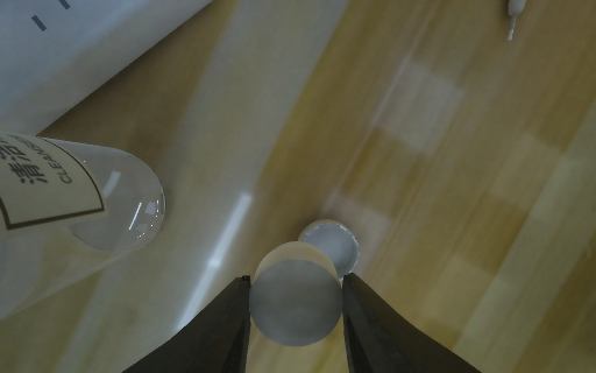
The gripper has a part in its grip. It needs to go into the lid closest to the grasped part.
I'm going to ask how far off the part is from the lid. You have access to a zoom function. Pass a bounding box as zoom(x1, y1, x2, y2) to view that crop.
zoom(210, 150, 430, 370)
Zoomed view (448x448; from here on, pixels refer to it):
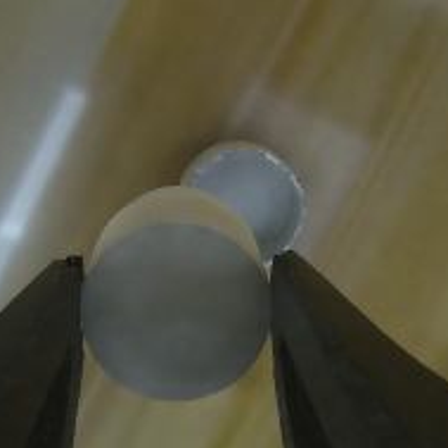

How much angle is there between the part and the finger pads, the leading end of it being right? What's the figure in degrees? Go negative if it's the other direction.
0

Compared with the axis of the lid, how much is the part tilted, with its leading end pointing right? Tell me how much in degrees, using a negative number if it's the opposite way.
5

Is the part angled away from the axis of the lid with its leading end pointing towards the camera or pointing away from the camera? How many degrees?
towards, 1 degree

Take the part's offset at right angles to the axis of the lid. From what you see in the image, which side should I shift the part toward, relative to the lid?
The right

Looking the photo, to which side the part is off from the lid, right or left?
Left

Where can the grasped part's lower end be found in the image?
(177, 249)

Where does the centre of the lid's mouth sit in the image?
(242, 211)

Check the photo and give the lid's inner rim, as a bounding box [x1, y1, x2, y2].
[184, 153, 300, 268]

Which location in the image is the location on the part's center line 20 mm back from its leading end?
(176, 302)

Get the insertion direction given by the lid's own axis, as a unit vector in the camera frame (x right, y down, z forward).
[-0.08, -0.09, 0.99]

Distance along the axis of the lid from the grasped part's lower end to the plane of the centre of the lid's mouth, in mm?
21.4 mm

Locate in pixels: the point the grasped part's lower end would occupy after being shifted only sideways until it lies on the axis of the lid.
(261, 246)

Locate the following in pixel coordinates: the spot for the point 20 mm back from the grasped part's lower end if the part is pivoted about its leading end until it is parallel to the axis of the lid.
(184, 298)

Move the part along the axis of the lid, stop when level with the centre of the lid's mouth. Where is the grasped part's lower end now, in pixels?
(171, 214)
